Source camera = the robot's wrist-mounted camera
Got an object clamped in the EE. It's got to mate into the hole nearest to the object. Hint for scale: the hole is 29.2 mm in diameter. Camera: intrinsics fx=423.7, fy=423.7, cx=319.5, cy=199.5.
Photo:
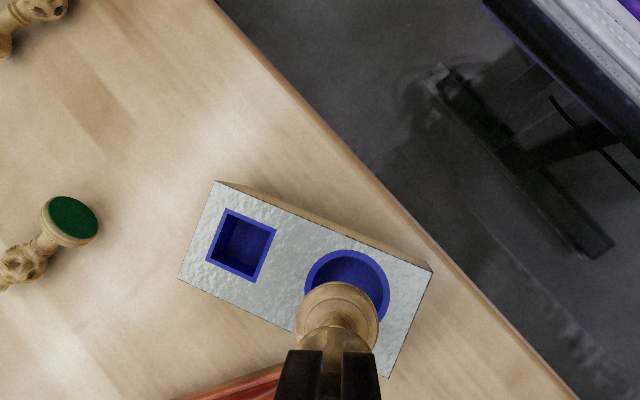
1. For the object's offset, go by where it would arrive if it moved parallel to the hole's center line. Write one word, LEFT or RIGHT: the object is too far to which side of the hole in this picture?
LEFT

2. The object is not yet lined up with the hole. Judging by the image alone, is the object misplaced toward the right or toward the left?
Toward the left

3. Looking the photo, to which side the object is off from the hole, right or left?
Left

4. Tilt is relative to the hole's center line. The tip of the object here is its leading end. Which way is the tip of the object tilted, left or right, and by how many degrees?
Left, 7 degrees

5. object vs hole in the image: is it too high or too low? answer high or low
low

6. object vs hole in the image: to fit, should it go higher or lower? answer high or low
high

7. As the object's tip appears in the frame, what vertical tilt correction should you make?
Tip tilted down

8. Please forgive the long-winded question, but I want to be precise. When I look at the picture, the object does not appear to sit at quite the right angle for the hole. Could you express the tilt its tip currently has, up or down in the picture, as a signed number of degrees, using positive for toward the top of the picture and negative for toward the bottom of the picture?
+2°
